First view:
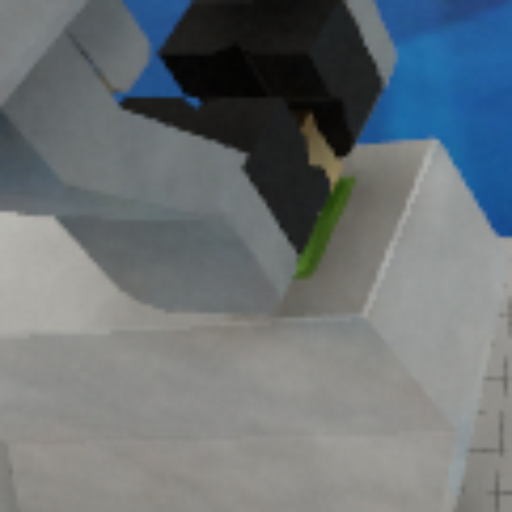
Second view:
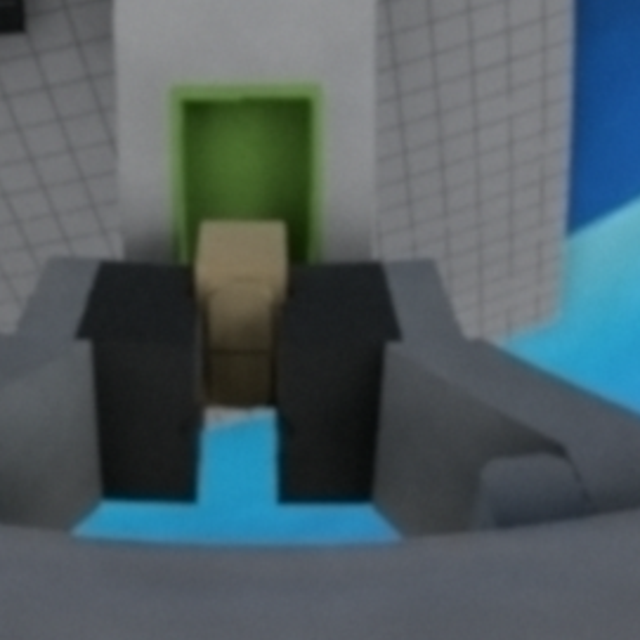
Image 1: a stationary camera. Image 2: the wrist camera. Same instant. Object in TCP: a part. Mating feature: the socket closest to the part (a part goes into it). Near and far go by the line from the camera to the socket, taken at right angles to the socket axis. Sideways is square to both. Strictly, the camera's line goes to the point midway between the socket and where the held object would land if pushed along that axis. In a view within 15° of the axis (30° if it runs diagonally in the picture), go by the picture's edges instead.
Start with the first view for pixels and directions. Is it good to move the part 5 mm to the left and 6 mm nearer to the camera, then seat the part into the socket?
Not yet. That move goes the wrong way. Tilt the part's rear end 2° to the left and 4° further from the camera, pivoting on its leading end. Shift the part 5 mm to the left and 6 mm further from the camera. Then slide it straight in.
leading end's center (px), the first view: [270, 191]
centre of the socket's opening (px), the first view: [248, 230]
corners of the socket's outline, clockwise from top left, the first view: [197, 193], [346, 181], [304, 272], [145, 282]
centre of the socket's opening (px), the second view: [246, 198]
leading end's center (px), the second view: [242, 292]
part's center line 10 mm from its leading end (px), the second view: [240, 343]
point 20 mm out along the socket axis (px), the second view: [247, 268]
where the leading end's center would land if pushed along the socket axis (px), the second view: [242, 265]
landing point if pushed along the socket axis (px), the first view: [301, 230]
